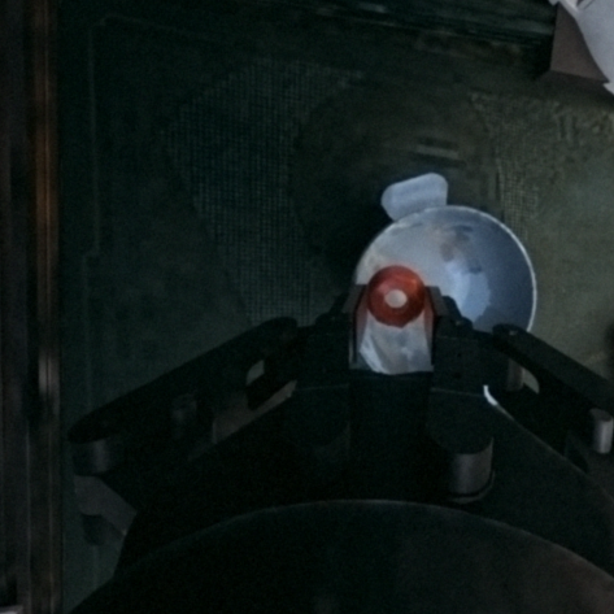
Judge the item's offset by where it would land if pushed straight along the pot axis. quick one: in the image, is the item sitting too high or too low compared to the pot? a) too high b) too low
a

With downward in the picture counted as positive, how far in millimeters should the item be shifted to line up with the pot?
+8.7 mm

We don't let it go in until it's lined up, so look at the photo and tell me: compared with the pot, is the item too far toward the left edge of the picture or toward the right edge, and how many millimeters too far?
Toward the left edge, 32.5 mm

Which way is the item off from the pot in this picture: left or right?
left

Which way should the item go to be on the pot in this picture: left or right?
right

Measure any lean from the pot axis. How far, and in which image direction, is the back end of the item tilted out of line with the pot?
10° to the left
